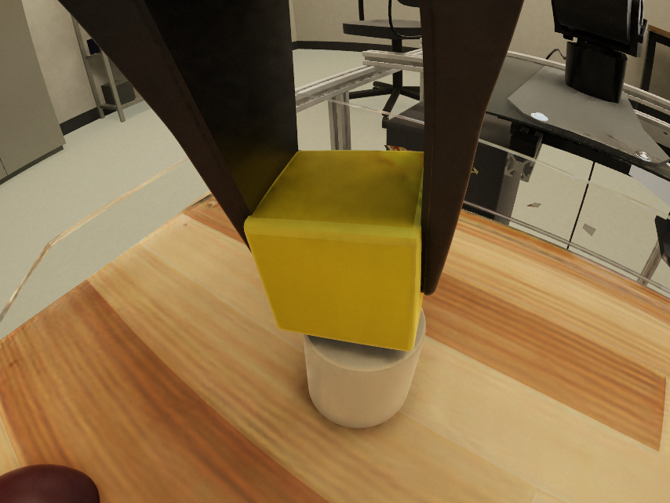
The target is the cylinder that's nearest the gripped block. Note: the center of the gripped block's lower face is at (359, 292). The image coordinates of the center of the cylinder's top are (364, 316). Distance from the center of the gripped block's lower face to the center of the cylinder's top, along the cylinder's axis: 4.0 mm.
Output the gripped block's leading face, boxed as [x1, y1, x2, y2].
[277, 245, 429, 355]
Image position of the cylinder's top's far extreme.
(366, 273)
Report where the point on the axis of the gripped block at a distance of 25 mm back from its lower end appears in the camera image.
(348, 199)
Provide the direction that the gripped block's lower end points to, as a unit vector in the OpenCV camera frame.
[0.23, 0.74, 0.63]
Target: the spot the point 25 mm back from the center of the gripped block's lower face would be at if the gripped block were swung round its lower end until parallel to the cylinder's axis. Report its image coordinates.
(361, 196)
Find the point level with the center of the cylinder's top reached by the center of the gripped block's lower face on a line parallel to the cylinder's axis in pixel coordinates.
(358, 304)
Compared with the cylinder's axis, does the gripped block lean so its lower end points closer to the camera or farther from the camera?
farther
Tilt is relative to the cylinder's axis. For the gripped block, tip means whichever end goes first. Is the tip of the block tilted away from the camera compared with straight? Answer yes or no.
yes
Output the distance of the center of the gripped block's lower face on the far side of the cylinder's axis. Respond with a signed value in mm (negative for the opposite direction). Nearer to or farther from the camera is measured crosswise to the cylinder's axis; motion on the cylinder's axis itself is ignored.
4
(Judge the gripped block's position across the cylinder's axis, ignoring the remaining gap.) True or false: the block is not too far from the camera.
False
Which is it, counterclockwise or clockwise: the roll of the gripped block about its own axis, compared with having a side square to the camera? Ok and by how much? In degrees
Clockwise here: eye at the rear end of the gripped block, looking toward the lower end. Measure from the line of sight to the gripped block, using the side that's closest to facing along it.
clockwise, 18°
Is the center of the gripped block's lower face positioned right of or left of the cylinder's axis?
left
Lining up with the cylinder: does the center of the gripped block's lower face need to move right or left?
right
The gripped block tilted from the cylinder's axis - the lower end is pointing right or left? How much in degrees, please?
right, 6°
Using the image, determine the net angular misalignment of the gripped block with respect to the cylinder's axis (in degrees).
6°
